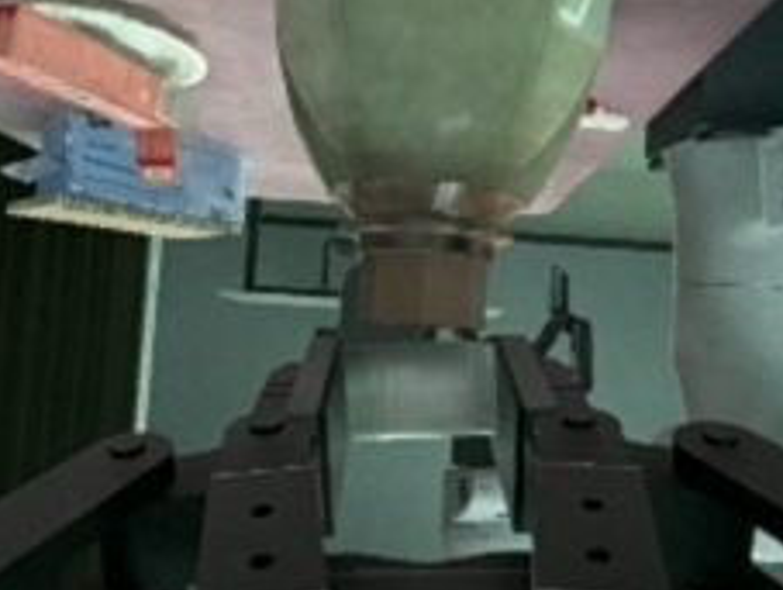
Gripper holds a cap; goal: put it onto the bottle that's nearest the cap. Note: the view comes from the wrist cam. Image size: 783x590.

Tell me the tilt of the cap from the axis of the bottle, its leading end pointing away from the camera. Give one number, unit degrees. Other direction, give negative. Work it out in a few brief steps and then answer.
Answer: If it were straight, the cap would be seen about 90° from end-on
It's seen about 84° from end-on
Its rear end leans 90 - 84 = 6° toward the camera, so its leading end points away from the camera
So: 6

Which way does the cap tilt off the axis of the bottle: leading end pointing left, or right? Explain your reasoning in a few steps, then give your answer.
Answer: Leading end at [419, 350]
10 mm back along its center line: [422, 402]
If it were straight, that would be at [416, 402]
The difference has a component of 5.9 px right
At about 5.27 px/mm, that's 5.9 / 5.27 = 1.1 mm
Its rear end leans asin(1.1 / 10) = 6° that way, so its leading end points left
So: Left

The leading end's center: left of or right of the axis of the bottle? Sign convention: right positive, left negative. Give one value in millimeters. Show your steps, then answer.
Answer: Leading end at [419, 350], bottle at [420, 326]
Gap along the axis ≈ 4.4 mm
Pushed straight on, it lands at [421, 326]
Its miss has a component of 0.4 px right
Scale that way ≈ 5.31 px/mm
Offset = 0.4 / 5.31 = 0.1 mm
So: 0.1
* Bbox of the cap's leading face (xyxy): [345, 340, 494, 358]
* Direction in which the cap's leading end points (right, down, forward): [-0.04, -0.98, 0.18]
